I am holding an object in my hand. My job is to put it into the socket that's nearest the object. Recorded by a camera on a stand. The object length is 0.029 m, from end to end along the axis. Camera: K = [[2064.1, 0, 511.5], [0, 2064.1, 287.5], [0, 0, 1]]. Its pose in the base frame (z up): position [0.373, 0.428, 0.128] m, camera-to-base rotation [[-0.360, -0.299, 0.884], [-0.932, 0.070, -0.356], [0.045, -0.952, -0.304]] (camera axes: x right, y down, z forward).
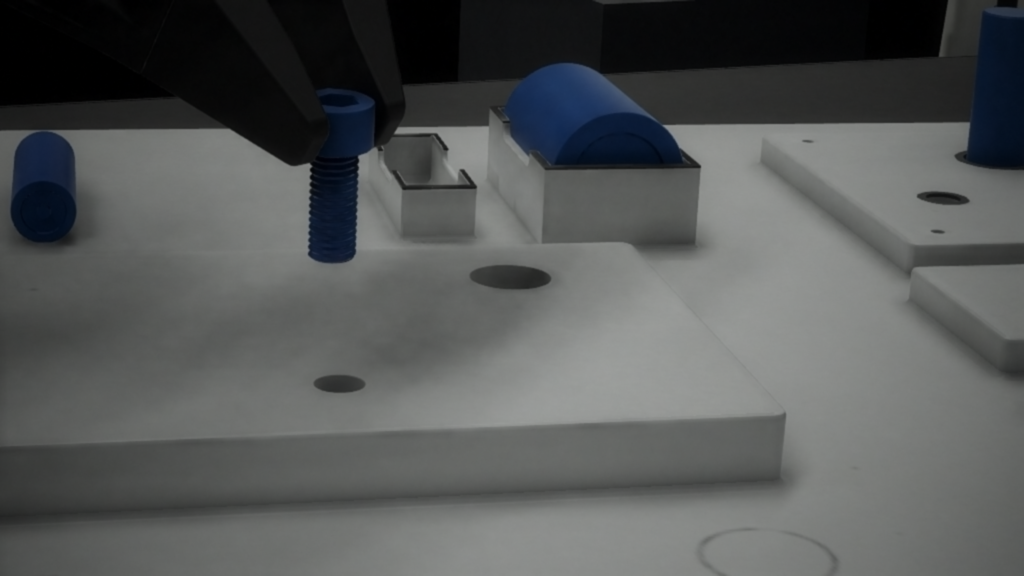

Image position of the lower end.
[331, 255]
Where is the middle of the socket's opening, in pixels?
[339, 383]
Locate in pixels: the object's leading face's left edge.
[307, 254]
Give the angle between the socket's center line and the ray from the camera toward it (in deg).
70°
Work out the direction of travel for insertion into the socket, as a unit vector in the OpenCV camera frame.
[-0.04, 0.95, 0.30]
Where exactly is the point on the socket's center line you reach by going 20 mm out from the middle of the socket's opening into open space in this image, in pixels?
[341, 274]
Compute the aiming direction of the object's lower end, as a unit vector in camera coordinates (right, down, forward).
[-0.06, 0.91, 0.40]
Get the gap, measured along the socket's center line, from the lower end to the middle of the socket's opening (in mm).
22.2 mm
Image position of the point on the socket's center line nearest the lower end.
[342, 262]
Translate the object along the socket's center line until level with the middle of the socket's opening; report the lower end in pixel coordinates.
[329, 375]
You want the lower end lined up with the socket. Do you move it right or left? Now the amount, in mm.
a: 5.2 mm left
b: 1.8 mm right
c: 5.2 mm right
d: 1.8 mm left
b
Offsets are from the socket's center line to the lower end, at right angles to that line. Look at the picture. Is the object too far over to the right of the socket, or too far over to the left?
left
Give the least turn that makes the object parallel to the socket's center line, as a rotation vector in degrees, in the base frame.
[1, 6, 0]
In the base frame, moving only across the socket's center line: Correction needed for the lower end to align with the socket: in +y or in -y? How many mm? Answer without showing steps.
-y, 0.6 mm
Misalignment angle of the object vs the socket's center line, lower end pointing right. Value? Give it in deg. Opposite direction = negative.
-1
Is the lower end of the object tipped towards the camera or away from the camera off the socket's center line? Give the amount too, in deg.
Away, 6°
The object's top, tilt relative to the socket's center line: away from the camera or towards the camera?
Towards
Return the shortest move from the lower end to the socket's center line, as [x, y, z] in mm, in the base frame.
[-4.3, -0.6, 0.0]
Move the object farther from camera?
No
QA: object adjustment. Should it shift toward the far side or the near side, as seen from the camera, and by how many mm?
Near side, 3.9 mm
